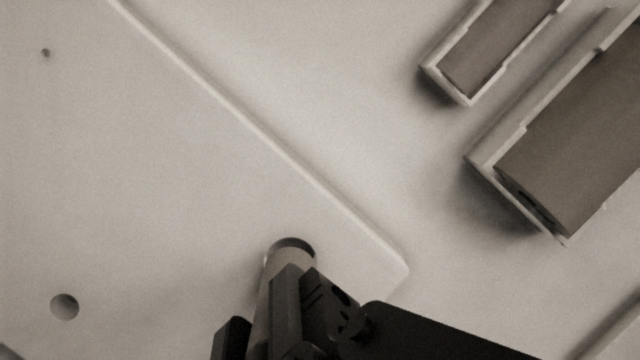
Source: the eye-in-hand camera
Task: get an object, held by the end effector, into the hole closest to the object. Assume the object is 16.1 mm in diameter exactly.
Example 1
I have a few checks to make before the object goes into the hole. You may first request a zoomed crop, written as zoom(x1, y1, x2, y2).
zoom(220, 220, 320, 320)
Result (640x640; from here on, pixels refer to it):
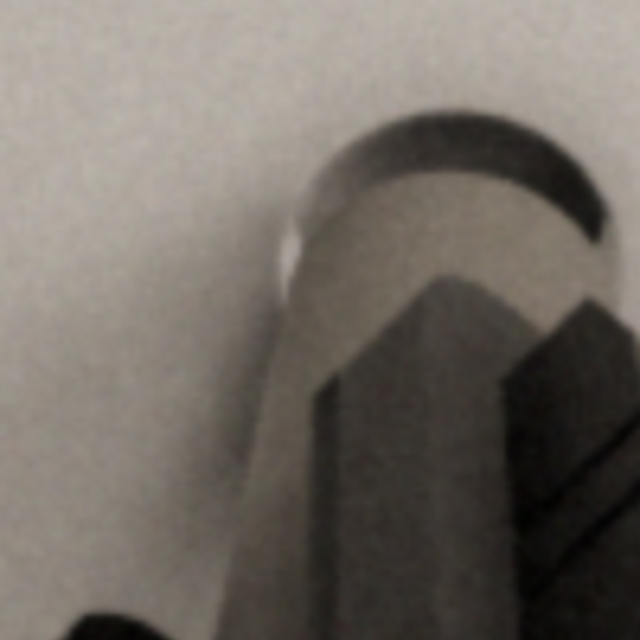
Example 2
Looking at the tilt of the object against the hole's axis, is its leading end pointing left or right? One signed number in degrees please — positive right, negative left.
3.9
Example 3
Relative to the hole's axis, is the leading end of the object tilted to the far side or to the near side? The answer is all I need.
Near side
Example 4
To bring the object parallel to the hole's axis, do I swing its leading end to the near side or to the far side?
Far side
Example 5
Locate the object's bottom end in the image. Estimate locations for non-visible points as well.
(451, 317)
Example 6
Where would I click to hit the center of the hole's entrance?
(451, 276)
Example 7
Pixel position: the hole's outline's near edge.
(448, 112)
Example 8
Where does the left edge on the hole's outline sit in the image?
(280, 280)
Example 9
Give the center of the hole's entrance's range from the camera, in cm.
20.0 cm
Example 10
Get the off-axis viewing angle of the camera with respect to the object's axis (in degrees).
28.0 degrees
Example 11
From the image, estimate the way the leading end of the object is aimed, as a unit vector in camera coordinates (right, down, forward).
[0.02, -0.34, 0.94]
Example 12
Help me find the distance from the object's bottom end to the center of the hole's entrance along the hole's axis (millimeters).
5 mm
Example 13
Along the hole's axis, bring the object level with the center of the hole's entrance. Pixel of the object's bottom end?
(450, 282)
